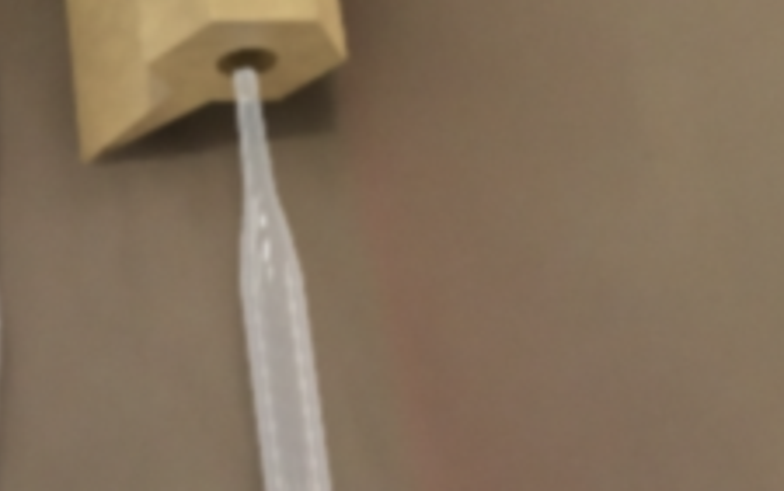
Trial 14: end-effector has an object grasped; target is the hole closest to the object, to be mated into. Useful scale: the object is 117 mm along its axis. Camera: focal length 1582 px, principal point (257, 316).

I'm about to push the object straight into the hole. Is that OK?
Yes. It's lined up and straight, so guide it straight in.

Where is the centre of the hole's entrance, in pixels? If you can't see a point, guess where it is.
(247, 62)

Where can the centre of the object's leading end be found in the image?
(244, 73)

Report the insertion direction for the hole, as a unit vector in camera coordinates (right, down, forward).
[-0.12, -0.95, 0.28]

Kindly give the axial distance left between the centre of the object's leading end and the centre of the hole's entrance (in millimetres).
1.4

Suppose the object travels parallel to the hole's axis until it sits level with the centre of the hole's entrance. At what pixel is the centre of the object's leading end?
(243, 62)
